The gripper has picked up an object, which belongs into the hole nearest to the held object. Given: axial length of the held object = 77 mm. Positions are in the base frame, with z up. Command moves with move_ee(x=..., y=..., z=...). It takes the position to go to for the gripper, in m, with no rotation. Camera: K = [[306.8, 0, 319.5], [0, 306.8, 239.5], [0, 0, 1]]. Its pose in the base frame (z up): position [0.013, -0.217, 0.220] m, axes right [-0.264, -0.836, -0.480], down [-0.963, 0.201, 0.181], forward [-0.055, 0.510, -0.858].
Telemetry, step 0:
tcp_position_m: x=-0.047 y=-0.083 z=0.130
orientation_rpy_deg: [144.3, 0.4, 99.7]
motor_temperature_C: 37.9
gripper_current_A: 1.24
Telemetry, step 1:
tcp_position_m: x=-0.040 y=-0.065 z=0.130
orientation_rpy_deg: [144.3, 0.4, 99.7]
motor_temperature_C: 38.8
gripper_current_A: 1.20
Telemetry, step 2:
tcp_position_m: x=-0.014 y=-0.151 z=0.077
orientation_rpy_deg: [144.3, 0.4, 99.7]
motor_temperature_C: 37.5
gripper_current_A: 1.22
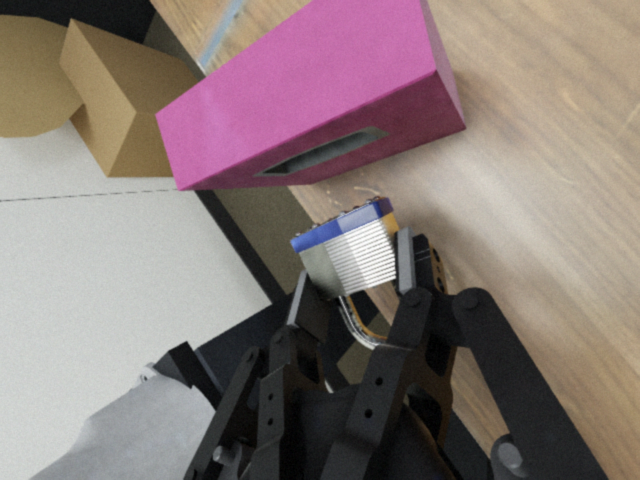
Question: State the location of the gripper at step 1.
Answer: x=-0.040 y=-0.065 z=0.130

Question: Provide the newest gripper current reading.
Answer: 1.22 A
